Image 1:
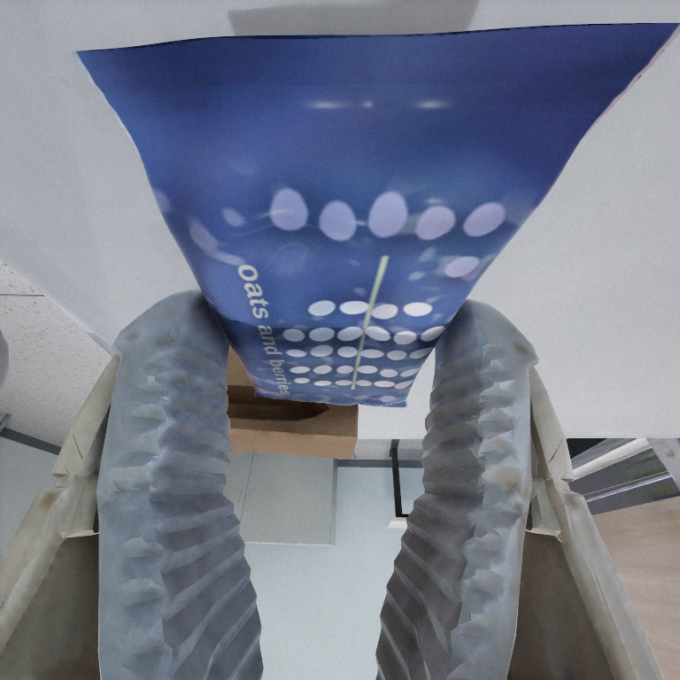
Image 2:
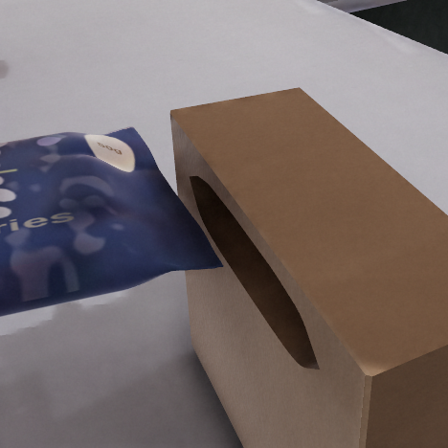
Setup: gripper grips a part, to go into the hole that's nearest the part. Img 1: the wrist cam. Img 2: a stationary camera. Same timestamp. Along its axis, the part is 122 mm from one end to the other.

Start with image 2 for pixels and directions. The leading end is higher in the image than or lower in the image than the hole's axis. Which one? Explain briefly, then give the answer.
Leading end at (174, 186), hole at (243, 258)
Gap along the axis ≈ 3.7 mm
Pushed straight in, it lands at (189, 182)
Its miss has a component of 86.2 px toward the top of the picture
Scale that way ≈ 4.44 px/mm
Offset = 86.2 / 4.44 = 19.4 mm
So: higher

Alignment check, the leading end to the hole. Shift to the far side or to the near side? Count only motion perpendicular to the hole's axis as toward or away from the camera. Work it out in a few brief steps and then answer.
Image 2: leading end at (174, 186), hole at (243, 258)
Image 1: leading end at (330, 402), hole at (254, 402)
Let g be the gap along the axis, d the offset away from image 2's camera, and s the offset downward in image 2
s ≈ -19.4 mm
In image 2 it looks 11.1 mm out along the axis: 0.96 g + 0.28 d + 0.02 s = 11.1
In image 1 it looks 29.5 mm across the axis (right is positive): 1.0 d - 0.07 s = 29.5
Solving: g = 3.8 mm, d = 28.1 mm
So: near side

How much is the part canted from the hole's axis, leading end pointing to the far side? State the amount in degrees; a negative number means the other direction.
3

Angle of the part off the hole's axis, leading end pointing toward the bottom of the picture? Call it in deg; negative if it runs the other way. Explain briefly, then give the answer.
Leading end at (174, 186)
30 mm back along its center line: (38, 208)
If it were straight, that would be at (39, 217)
The difference has a component of 8.9 px toward the top of the picture
At about 4.56 px/mm, that's 8.9 / 4.56 = 2.0 mm
Its back end leans asin(2.0 / 30) = 4° that way, so its leading end points toward the bottom of the picture
So: 4

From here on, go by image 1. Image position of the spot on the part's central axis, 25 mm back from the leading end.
(332, 379)

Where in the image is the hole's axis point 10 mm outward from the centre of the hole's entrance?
(250, 392)

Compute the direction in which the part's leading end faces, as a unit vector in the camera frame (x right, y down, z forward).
[-0.04, 0.51, 0.86]

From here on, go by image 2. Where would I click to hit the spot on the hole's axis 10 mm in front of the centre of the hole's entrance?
(196, 272)

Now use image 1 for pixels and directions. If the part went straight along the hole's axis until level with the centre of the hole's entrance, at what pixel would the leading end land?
(330, 405)

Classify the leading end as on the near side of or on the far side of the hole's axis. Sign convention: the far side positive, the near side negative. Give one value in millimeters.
-9.4

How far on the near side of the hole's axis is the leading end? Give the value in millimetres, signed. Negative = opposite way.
9.4
